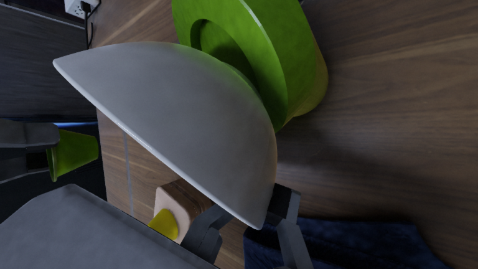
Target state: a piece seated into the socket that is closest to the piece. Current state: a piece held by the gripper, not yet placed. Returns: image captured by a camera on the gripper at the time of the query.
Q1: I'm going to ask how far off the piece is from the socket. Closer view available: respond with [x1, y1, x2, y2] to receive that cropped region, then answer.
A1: [80, 0, 320, 240]
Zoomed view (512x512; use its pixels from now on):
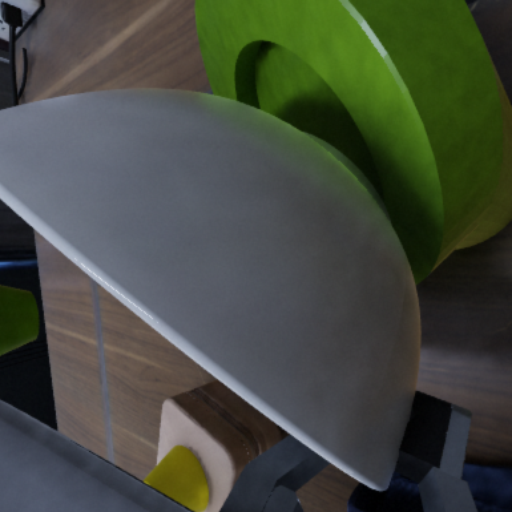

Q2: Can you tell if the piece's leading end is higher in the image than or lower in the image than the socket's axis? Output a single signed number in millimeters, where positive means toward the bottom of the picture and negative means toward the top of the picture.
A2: 15.8

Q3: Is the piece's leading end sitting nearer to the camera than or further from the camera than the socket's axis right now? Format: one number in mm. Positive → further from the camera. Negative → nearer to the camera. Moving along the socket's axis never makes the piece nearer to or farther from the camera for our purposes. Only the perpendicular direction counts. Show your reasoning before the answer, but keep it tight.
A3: Leading end at [328, 201], socket at [305, 164]
Gap along the axis ≈ 4.6 mm
Pushed straight in, it lands at [336, 194]
Its miss has a component of 9.1 px nearer to the camera
Scale that way ≈ 1.16 px/mm
Offset = 9.1 / 1.16 = 7.8 mm
Final answer: -7.8

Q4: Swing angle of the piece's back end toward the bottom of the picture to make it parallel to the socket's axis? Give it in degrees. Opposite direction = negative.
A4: -8

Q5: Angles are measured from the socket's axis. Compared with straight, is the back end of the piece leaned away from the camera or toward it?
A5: Toward the camera

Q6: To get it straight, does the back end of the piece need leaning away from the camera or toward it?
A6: Away from the camera

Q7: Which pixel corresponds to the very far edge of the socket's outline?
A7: [279, 189]

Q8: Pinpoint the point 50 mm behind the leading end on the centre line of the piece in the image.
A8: [235, 299]

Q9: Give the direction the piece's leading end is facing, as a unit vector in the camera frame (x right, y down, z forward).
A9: [0.61, -0.73, 0.30]

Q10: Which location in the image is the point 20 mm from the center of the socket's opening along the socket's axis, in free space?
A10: [265, 192]

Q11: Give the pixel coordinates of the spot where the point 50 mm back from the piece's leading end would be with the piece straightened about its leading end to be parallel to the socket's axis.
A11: [219, 284]
